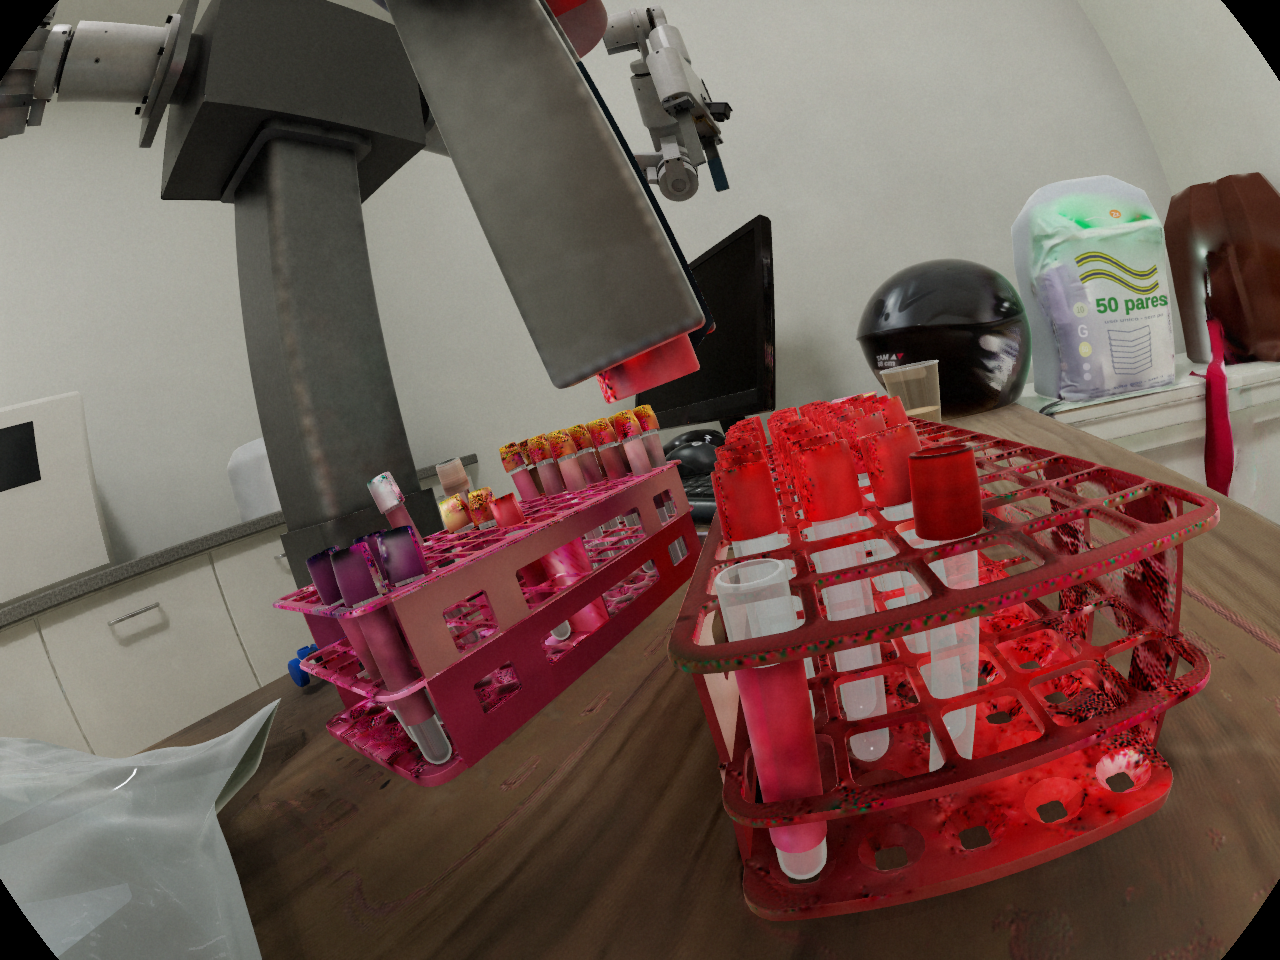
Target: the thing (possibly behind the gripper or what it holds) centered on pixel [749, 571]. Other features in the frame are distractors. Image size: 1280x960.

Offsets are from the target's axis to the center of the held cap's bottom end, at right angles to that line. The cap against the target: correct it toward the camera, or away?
away
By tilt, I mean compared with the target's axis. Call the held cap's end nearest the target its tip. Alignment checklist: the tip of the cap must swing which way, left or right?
left
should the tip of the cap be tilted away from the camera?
no
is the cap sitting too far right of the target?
no
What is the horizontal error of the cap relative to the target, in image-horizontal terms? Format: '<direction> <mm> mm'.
left 7.1 mm
